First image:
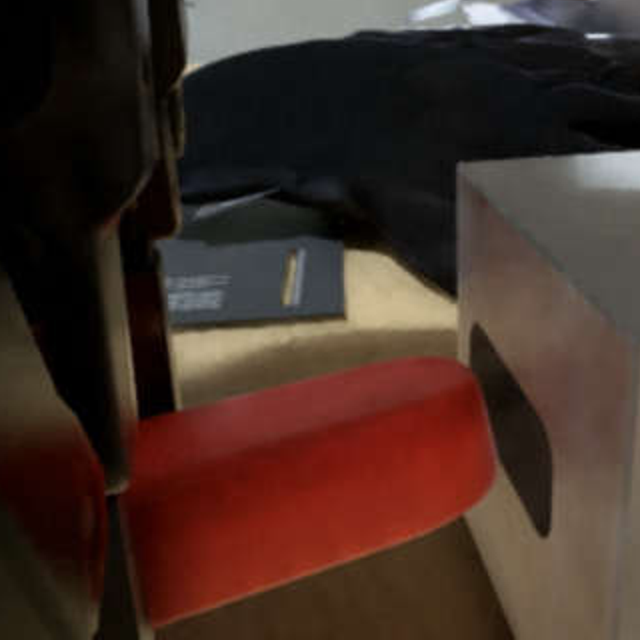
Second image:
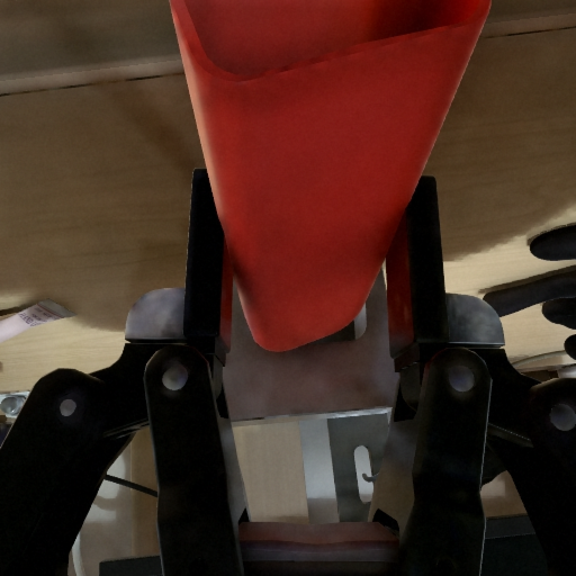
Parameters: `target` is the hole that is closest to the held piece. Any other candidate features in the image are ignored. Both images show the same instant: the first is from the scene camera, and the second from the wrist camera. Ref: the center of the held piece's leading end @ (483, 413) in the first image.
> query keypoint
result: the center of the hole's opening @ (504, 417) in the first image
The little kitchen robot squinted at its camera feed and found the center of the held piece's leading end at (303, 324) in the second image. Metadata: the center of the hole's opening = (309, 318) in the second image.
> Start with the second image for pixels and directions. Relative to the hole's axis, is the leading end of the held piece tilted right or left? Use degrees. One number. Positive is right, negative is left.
-1
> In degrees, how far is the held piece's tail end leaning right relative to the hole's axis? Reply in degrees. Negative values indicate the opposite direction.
1
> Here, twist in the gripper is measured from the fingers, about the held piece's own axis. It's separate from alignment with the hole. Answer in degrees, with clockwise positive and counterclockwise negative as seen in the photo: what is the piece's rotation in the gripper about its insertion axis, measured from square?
-22°
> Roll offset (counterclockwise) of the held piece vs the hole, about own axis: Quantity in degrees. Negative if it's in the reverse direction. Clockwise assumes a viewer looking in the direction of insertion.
17
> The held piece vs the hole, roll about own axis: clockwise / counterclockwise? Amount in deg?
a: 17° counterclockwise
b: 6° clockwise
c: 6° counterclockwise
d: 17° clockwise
a
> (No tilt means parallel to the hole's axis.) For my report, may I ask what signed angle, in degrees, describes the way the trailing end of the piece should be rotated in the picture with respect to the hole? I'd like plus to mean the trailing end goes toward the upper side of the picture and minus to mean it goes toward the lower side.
-9°
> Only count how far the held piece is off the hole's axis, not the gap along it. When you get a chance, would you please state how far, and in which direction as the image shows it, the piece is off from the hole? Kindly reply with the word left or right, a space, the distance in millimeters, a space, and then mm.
left 2.2 mm
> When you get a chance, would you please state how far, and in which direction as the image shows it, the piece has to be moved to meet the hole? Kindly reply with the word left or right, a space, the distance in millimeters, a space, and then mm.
right 2.2 mm
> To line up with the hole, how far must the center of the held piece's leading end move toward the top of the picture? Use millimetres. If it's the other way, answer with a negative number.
3.2
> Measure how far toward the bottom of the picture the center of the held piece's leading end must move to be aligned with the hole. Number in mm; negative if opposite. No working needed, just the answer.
-3.2
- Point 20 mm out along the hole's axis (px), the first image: (370, 440)
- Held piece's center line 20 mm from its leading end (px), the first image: (345, 453)
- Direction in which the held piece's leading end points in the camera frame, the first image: [0.95, -0.23, 0.22]
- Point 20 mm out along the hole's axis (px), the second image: (311, 301)
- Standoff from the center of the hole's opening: 4.0 mm
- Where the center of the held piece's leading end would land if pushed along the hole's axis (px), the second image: (302, 327)
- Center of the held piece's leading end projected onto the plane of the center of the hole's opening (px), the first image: (510, 408)
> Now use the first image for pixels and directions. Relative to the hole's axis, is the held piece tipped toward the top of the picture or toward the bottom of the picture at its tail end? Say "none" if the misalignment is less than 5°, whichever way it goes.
Down
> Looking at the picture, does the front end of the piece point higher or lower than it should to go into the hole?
higher
